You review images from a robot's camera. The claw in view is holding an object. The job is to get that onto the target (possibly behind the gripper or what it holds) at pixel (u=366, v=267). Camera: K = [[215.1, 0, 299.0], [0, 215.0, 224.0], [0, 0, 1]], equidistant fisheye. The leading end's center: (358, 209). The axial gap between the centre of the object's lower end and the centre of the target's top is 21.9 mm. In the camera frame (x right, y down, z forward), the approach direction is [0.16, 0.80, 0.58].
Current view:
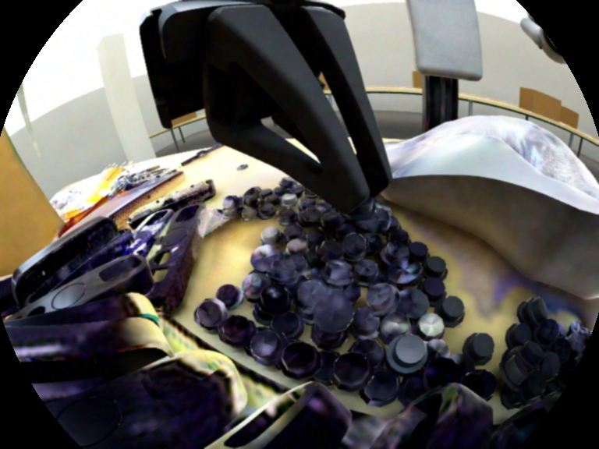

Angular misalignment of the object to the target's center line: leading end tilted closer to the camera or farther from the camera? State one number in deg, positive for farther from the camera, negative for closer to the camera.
5

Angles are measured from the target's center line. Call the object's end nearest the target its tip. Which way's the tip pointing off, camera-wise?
Away from the camera.

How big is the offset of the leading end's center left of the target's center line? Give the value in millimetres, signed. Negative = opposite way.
3.9

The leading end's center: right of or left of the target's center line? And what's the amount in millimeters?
Left, 3.9 mm

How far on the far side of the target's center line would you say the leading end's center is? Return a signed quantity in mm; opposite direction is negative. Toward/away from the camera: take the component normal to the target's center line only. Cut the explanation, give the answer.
8.5

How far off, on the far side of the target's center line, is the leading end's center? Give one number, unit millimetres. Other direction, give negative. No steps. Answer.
8.5
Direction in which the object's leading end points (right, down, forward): [0.08, 0.74, 0.67]
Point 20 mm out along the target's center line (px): (368, 227)
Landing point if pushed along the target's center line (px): (357, 251)
